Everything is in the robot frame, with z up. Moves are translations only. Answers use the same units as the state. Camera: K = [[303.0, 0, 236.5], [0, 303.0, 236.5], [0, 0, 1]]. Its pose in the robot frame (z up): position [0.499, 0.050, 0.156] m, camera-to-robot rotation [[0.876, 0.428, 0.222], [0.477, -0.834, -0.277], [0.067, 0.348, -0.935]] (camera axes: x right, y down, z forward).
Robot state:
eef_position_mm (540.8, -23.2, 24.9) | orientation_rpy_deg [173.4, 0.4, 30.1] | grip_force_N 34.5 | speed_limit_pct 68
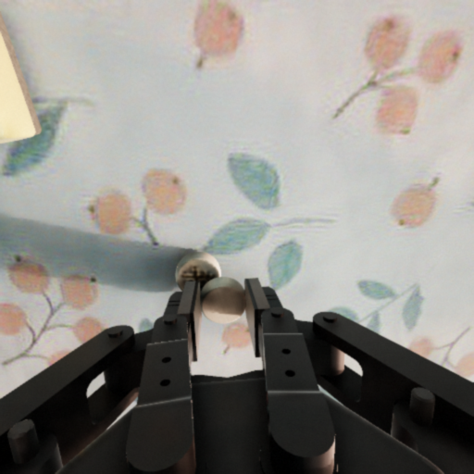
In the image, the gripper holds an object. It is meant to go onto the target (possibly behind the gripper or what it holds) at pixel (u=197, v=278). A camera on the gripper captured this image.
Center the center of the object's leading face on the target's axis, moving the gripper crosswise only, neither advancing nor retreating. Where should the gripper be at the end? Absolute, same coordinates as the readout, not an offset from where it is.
(524.9, -21.5, 24.9)
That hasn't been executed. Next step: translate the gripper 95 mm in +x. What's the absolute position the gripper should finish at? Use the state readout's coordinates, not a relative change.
(635.8, -23.2, 24.9)
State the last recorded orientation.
[173.4, 0.4, 30.1]
